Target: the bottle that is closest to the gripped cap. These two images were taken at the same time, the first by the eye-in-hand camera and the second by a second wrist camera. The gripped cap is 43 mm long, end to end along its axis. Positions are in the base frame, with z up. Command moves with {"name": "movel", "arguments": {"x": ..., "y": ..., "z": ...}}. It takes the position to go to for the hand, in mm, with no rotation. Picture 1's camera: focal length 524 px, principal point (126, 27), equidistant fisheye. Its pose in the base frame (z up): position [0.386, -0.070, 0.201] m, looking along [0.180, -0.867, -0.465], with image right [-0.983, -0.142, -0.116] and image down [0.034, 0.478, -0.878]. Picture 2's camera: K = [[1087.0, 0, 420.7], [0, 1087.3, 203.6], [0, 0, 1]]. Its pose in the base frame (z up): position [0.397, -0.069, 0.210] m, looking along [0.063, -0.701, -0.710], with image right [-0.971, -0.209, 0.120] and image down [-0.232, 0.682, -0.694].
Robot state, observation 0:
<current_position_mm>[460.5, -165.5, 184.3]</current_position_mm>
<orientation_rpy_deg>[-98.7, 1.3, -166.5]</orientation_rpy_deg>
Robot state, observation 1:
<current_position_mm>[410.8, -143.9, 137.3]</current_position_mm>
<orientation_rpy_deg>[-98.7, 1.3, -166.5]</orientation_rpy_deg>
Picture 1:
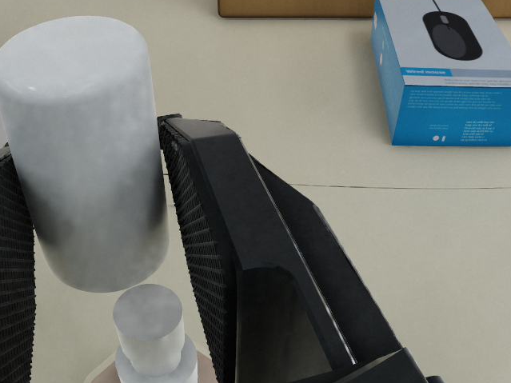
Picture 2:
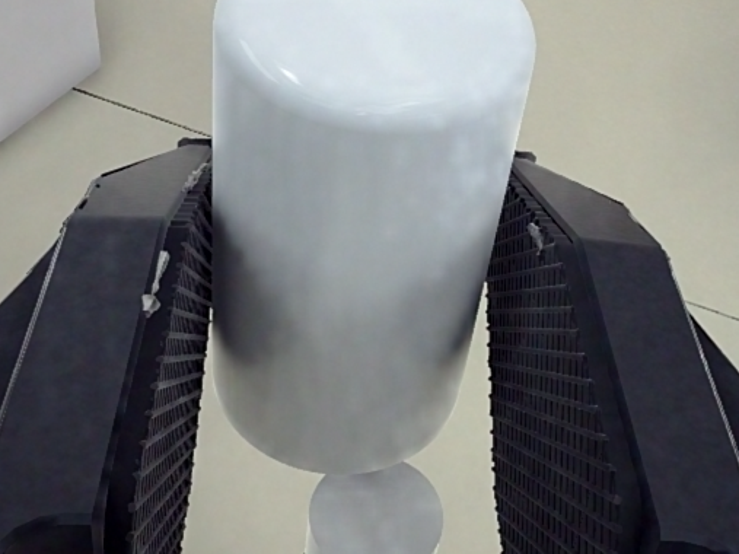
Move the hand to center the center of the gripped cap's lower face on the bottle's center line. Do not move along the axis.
{"name": "movel", "arguments": {"x": 404.2, "y": -140.0, "z": 137.3}}
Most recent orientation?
[-98.7, 1.3, -166.5]
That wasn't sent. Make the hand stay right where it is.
{"name": "movel", "arguments": {"x": 410.8, "y": -143.9, "z": 137.3}}
